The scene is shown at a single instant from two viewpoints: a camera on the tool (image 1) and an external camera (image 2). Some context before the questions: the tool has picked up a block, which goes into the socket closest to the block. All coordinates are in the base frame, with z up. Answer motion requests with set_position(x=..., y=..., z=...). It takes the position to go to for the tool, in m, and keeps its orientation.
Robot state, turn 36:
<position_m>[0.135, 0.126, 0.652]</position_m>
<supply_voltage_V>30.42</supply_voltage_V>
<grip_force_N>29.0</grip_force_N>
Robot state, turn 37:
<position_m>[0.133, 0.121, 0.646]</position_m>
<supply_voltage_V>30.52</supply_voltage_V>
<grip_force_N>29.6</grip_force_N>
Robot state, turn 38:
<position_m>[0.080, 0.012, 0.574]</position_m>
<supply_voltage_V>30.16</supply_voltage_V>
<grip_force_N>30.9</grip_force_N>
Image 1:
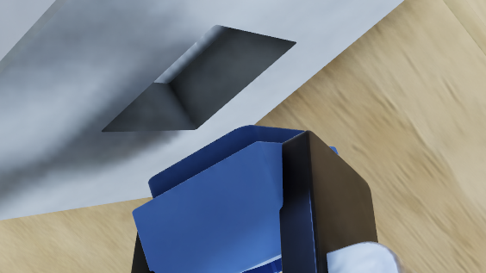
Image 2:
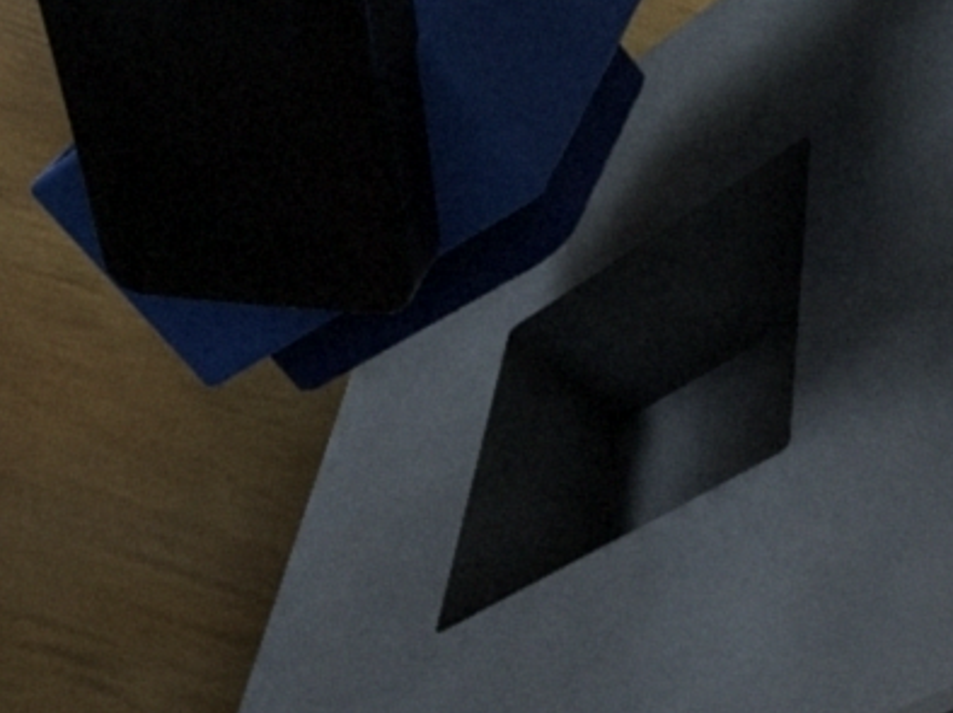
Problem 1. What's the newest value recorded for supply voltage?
30.16 V
